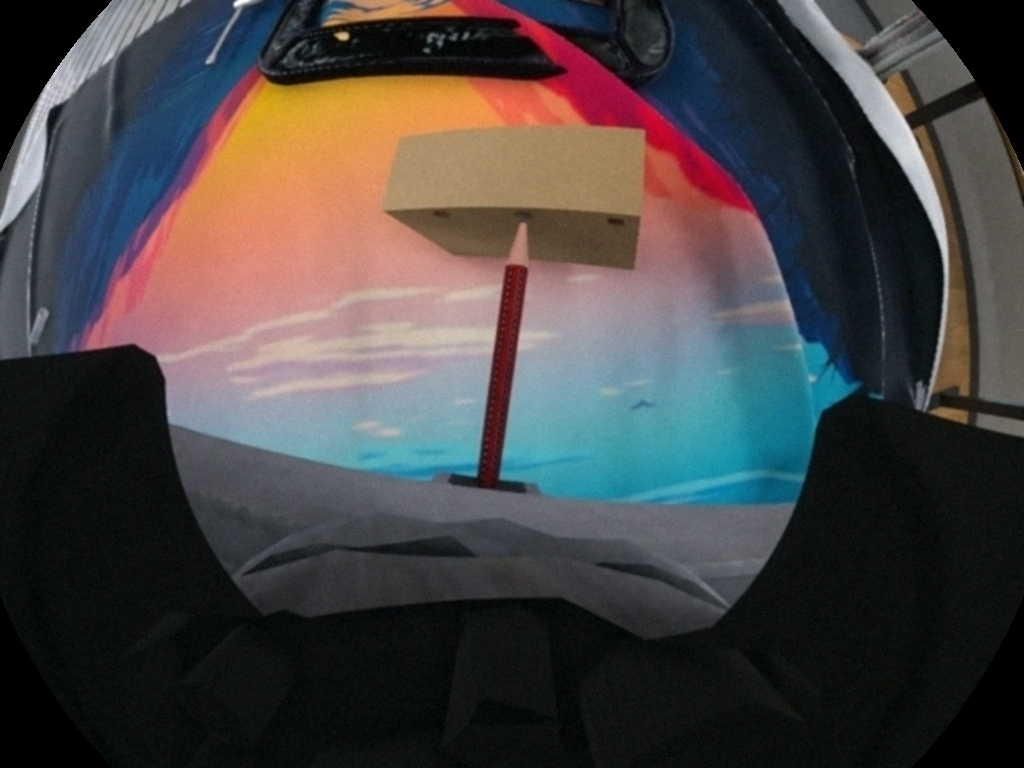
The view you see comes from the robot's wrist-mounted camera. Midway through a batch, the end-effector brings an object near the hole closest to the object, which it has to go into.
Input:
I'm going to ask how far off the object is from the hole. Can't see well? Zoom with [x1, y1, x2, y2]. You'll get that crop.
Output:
[470, 140, 620, 290]
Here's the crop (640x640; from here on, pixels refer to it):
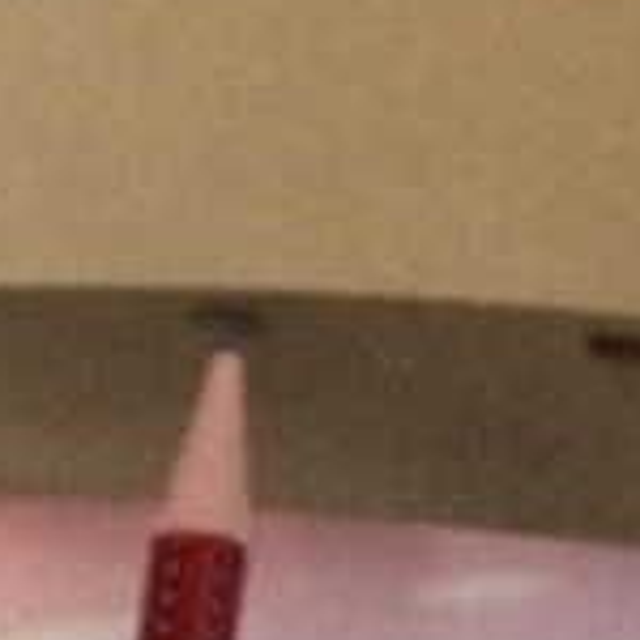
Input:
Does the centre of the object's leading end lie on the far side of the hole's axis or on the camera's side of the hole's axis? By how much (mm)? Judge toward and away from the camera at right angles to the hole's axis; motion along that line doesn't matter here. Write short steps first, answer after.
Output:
Leading end at (234, 308), hole at (230, 320)
Gap along the axis ≈ 1.7 mm
Pushed straight in, it lands at (237, 288)
Its miss has a component of 32.9 px towards the camera
Scale that way ≈ 4.53 px/mm
Offset = 32.9 / 4.53 = 7.3 mm
Answer: camera's side, 7.3 mm
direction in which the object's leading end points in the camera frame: [0.14, -0.99, -0.09]
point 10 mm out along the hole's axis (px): (213, 434)
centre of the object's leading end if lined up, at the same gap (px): (227, 340)
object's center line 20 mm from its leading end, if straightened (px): (197, 554)
